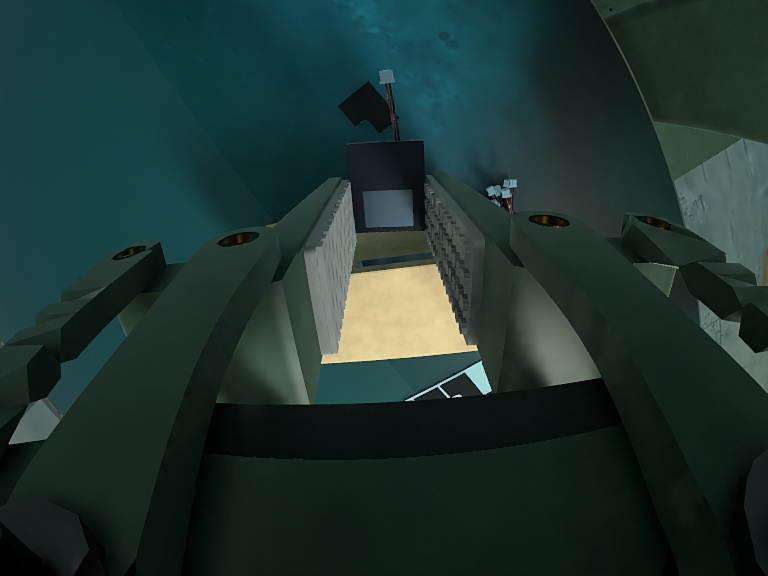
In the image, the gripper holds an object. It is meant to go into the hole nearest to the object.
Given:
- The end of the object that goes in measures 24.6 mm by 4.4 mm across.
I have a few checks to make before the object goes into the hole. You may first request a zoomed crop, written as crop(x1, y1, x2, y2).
crop(240, 20, 540, 320)
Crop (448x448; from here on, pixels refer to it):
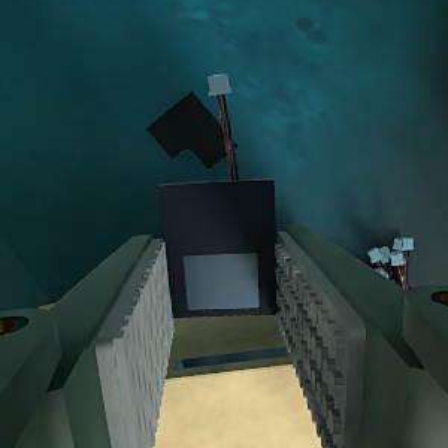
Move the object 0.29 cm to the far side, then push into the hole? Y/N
No. Swing the object's tail end 6° left and 4° to the far side, pivoting on its leading end. Then make that move, and push it straight in.
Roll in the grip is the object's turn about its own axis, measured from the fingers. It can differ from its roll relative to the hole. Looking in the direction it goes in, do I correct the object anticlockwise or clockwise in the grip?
anticlockwise
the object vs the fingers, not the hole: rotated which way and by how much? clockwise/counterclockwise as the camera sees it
clockwise, 5°
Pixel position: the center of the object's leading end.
(224, 313)
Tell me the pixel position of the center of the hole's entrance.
(232, 357)
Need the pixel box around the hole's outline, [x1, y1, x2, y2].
[178, 347, 286, 369]
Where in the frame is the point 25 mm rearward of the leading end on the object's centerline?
(217, 205)
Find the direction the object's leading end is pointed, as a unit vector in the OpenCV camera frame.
[0.06, 0.87, 0.50]
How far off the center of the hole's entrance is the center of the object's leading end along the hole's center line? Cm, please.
1.25 cm
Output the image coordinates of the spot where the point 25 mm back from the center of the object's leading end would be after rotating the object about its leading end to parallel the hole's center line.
(205, 206)
